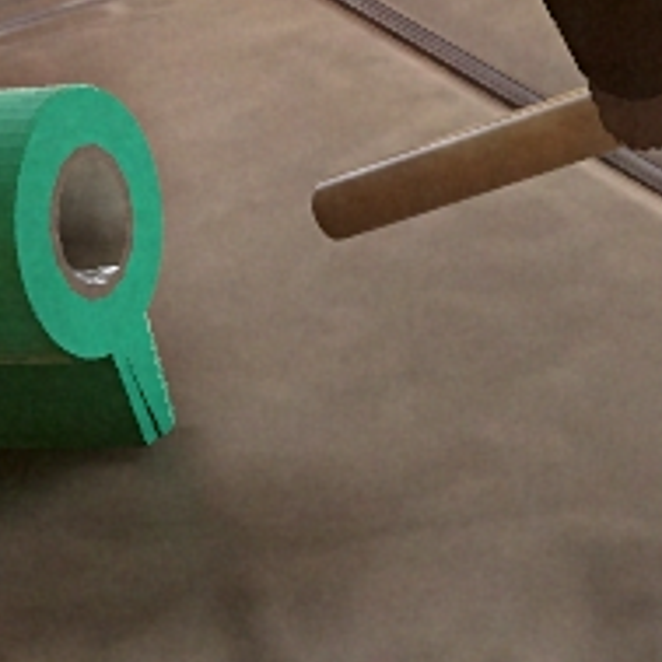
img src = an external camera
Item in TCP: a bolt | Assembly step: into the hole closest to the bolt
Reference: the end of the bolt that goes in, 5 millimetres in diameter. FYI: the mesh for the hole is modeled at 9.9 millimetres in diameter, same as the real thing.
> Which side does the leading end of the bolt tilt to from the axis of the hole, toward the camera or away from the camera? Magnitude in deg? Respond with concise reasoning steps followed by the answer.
If it were straight, the bolt would be seen about 64° from end-on
It's seen about 58° from end-on
Its back end leans 64 - 58 = 6° toward the camera, so its leading end points away from the camera
Answer: Away, 6°

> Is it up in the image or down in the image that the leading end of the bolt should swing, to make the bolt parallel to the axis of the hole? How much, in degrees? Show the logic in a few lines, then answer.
Leading end at (328, 210)
20 mm back along its center line: (556, 133)
If it were straight, that would be at (579, 197)
The difference has a component of 64.9 px up in the image
At about 13.97 px/mm, that's 64.9 / 13.97 = 4.6 mm
Its back end leans asin(4.6 / 20) = 13° that way, so its leading end points down in the image
Answer: Up, 13°
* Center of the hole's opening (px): (93, 221)
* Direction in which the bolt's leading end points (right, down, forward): [-0.87, 0.31, 0.38]
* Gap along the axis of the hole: 20.2 mm
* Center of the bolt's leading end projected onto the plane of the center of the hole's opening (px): (91, 222)
